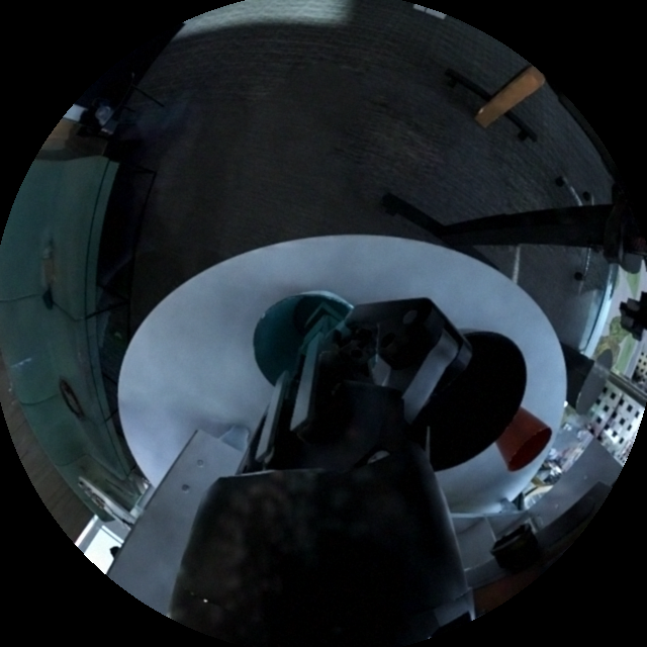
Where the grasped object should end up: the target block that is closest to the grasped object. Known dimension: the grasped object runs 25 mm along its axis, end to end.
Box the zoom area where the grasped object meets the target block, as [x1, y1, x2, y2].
[270, 260, 380, 370]
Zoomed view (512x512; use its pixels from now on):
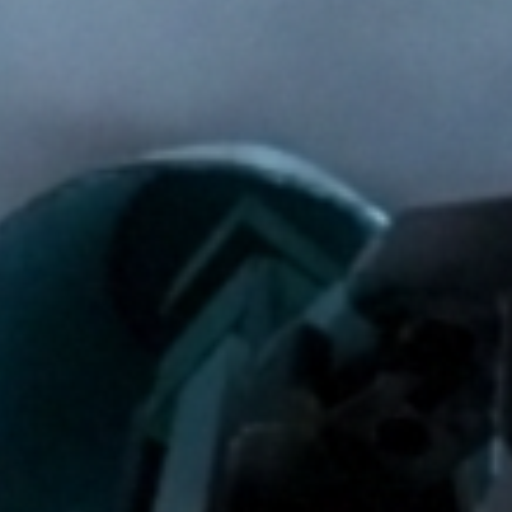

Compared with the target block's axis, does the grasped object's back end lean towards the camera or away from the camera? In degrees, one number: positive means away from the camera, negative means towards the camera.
5

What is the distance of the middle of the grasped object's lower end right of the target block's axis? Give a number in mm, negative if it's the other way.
3.4

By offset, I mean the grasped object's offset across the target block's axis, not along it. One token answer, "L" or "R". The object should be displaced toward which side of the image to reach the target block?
L

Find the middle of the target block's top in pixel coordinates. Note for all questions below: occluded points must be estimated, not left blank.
[252, 313]

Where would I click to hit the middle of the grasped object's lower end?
[266, 349]

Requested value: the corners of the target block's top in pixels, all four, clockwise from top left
[241, 217], [349, 305], [261, 403], [155, 321]

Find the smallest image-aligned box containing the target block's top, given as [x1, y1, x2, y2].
[155, 217, 349, 403]

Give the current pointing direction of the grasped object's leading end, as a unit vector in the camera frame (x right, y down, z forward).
[0.06, -0.37, 0.93]

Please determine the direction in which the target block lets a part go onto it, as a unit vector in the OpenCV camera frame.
[0.05, -0.29, 0.96]

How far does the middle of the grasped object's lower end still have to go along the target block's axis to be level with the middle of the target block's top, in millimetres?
Can't tell exactly at this size: roughly 0 to 21 mm. A closer look would help.

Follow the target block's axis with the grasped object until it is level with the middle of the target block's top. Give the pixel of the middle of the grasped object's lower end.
[269, 317]

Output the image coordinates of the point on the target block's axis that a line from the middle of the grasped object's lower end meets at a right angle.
[246, 344]

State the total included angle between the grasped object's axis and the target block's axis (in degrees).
5 degrees
